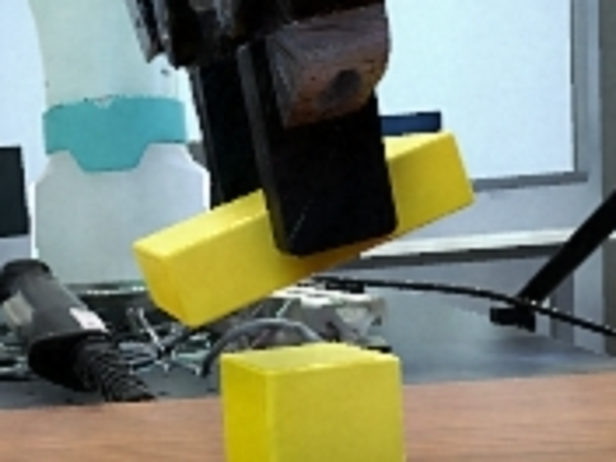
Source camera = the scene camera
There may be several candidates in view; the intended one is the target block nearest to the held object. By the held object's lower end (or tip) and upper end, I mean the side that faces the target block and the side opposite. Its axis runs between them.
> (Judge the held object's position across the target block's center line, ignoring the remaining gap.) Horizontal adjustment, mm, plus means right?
-1.7 mm

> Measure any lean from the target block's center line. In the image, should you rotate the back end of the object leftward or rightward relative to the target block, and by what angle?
Rightward, 15°

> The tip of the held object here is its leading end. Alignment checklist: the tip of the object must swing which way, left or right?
left

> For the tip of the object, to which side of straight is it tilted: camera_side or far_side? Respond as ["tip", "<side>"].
["tip", "far_side"]

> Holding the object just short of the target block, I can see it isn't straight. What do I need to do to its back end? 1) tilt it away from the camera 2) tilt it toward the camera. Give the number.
1

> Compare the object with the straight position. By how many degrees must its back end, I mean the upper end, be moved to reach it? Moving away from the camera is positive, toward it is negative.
+12°
